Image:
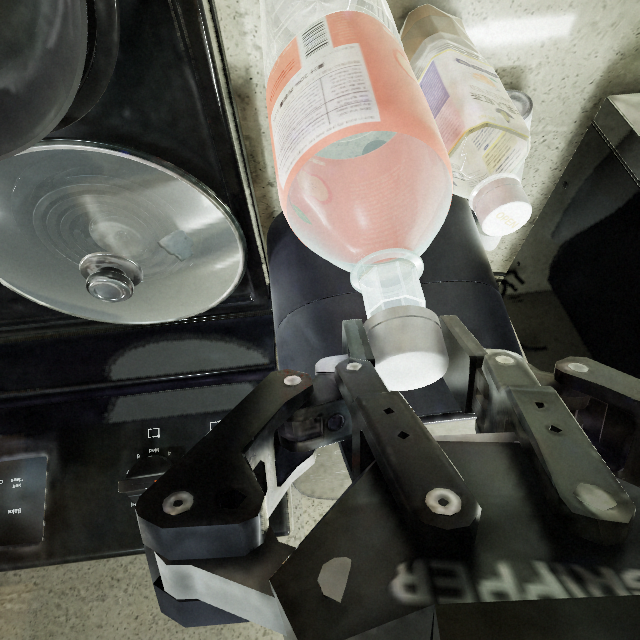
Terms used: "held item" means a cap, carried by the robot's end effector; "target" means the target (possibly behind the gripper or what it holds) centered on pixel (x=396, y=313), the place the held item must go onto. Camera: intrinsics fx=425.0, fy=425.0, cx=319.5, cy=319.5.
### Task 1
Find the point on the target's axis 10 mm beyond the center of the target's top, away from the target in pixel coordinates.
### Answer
[401, 333]

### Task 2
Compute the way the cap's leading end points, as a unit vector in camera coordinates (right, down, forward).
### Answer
[-0.06, -0.80, 0.60]

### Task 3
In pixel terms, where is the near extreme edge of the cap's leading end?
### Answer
[393, 305]

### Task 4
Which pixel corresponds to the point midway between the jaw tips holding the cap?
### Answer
[398, 340]

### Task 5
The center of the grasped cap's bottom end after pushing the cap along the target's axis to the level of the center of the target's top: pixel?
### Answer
[394, 309]

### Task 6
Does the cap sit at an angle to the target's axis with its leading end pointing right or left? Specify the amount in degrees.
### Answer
Right, 1 degree

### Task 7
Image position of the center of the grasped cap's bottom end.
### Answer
[399, 328]

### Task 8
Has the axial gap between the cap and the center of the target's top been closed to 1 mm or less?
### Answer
No

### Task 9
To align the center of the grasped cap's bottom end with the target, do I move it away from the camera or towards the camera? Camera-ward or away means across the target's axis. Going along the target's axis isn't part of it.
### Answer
Away

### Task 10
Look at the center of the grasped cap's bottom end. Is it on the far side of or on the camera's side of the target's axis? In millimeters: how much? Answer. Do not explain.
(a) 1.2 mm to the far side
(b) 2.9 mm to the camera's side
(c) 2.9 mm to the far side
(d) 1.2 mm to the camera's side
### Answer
b

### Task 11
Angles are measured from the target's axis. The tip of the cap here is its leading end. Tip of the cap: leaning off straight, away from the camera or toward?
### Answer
Away
